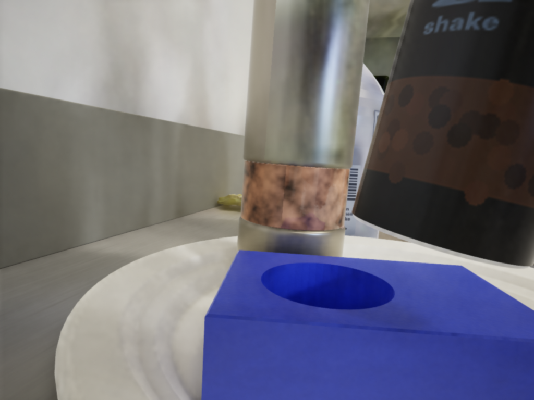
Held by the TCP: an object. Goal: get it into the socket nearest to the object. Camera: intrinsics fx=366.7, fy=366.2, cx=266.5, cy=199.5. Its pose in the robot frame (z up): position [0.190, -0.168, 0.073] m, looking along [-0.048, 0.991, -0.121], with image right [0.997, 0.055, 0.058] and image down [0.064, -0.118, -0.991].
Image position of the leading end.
[433, 238]
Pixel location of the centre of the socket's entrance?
[326, 282]
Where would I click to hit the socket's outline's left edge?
[264, 272]
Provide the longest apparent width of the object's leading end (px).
188
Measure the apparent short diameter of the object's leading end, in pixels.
20
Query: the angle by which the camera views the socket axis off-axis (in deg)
71
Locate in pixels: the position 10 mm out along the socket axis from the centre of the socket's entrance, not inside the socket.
[328, 252]
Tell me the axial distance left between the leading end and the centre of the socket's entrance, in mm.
22
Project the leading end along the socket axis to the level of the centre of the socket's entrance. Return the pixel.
[422, 326]
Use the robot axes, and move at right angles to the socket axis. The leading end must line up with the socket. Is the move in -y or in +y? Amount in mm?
27 mm +y
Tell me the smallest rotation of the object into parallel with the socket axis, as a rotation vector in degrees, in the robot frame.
[0, -10, 0]
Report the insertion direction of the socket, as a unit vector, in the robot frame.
[0.00, 0.00, -1.00]
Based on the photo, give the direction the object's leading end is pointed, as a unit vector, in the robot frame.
[-0.18, 0.00, -0.98]
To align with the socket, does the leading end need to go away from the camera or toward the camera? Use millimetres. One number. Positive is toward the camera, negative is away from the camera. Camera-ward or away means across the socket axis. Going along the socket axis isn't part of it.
-22
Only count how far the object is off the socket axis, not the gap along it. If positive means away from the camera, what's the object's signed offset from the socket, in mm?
-22 mm
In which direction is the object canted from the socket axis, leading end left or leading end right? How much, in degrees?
10° left
